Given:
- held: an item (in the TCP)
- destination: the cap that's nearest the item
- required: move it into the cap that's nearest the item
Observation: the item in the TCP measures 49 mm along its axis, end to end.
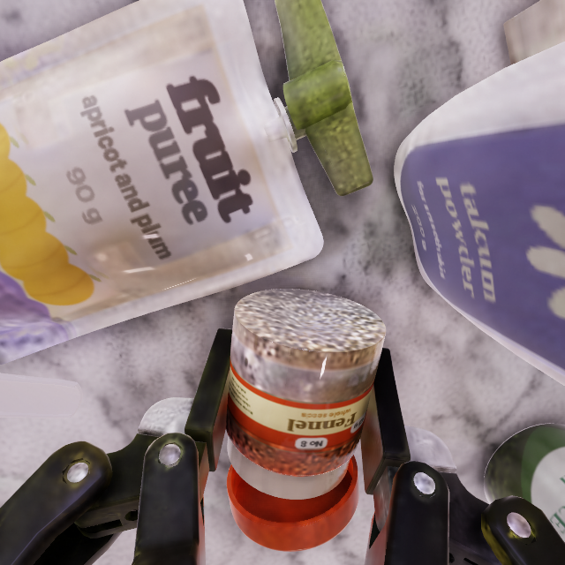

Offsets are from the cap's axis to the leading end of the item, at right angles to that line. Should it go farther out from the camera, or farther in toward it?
Farther in toward the camera, 0.7 mm.
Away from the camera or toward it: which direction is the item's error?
Away from the camera.
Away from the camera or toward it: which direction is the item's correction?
Toward the camera.
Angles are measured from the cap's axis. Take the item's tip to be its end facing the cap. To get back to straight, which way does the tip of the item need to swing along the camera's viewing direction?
Toward the camera
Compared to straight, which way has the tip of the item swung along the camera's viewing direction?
Away from the camera
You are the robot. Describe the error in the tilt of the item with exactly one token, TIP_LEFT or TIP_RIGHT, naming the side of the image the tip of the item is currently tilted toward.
TIP_LEFT
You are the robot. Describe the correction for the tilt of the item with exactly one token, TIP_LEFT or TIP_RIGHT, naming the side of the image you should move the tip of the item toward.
TIP_RIGHT
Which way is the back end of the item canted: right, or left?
It's canted right.
